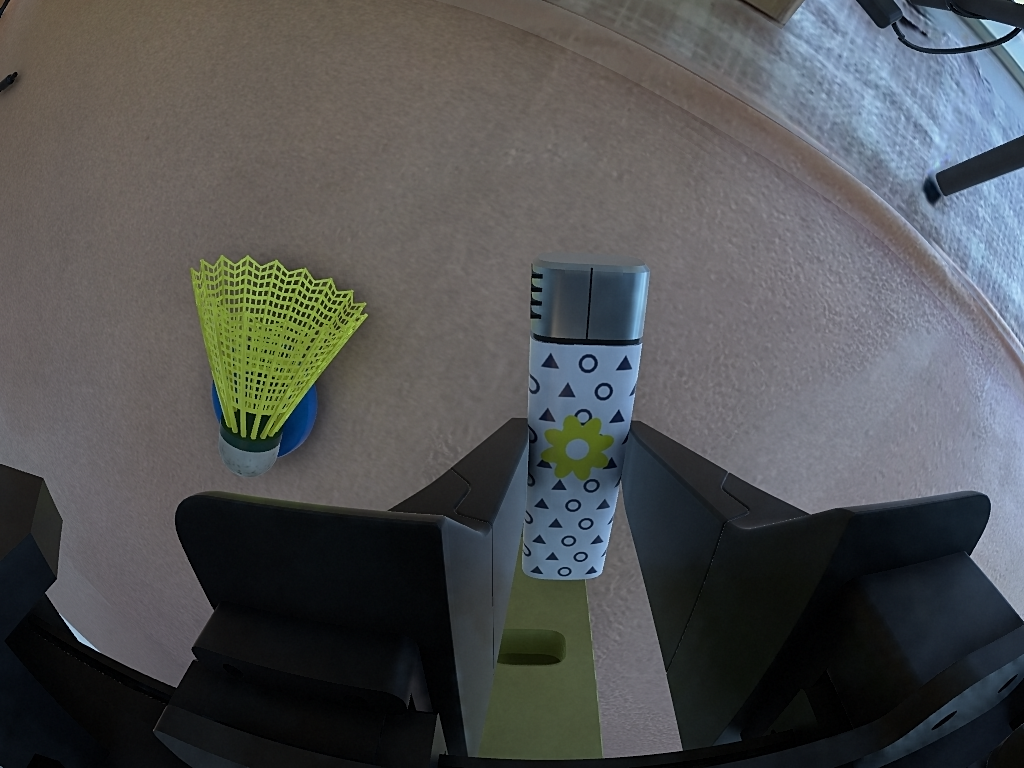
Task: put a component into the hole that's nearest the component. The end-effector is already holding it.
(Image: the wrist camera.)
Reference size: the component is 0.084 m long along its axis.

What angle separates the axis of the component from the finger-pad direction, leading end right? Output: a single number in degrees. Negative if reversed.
0
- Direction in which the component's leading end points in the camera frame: [-0.01, 0.89, 0.46]
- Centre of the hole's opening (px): (526, 646)
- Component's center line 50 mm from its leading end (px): (579, 414)
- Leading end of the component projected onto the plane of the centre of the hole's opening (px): (555, 615)

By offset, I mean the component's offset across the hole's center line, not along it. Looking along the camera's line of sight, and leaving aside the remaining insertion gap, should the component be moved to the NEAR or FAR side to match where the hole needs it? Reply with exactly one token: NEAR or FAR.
NEAR

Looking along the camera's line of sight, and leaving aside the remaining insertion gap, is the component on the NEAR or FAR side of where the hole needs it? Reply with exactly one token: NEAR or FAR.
FAR
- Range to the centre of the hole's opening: 14.9 cm
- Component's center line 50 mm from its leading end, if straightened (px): (577, 414)
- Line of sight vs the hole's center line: 31°

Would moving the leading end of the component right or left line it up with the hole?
Left

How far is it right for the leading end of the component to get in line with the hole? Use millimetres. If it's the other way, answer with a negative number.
-8.2

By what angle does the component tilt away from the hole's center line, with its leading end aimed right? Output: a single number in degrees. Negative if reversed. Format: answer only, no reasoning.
0
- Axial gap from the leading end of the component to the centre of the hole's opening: 25.4 mm
